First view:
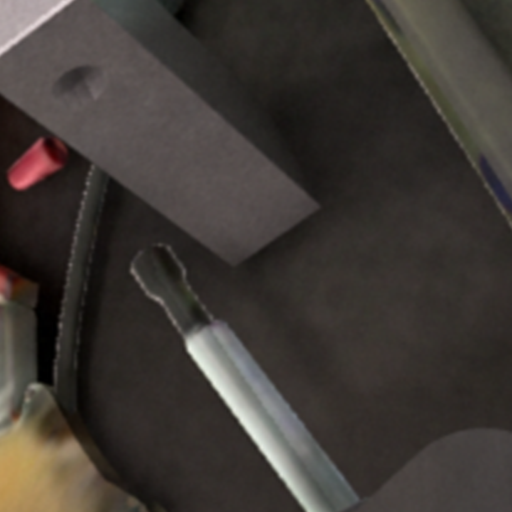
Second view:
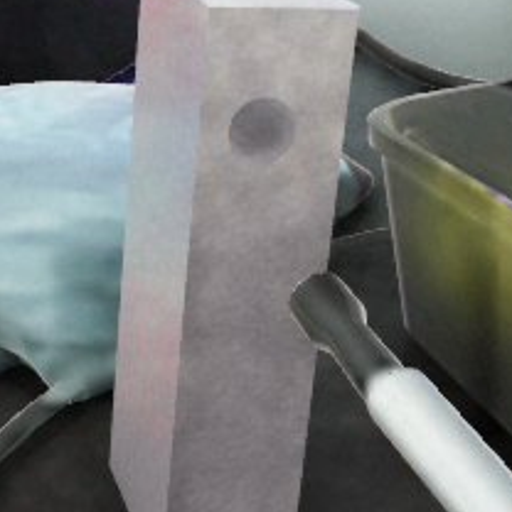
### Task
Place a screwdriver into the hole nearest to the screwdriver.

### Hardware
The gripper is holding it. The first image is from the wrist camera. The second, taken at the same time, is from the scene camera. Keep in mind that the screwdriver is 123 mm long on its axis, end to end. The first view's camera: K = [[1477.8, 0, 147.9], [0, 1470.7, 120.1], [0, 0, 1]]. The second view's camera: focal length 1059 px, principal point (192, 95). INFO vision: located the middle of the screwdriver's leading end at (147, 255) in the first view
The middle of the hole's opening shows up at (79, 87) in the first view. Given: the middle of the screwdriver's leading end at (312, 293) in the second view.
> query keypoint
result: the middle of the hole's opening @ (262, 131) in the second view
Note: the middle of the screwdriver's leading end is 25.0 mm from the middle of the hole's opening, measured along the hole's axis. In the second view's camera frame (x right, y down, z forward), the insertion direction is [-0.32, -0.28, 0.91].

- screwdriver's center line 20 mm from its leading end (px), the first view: (230, 366)
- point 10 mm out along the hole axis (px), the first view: (102, 136)
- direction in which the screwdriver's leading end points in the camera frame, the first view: [-0.55, -0.69, 0.48]
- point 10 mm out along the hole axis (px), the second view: (297, 159)
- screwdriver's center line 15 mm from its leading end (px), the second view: (401, 398)
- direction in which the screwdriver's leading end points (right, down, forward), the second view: [-0.42, -0.46, 0.78]
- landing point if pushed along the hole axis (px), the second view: (223, 199)
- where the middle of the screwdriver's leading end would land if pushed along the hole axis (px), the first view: (88, 128)

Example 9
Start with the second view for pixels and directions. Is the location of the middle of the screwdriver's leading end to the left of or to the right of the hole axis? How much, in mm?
5 mm left

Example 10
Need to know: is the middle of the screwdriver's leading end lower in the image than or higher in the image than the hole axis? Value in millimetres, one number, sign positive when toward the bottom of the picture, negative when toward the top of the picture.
8

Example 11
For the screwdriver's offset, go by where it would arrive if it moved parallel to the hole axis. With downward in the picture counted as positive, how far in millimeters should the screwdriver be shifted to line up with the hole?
-8 mm

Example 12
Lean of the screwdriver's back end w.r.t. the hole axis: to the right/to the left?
right

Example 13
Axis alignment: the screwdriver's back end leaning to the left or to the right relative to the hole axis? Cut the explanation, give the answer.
right

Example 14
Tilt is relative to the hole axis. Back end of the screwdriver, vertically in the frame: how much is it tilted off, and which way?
12°, down

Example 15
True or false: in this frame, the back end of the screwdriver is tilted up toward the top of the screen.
False
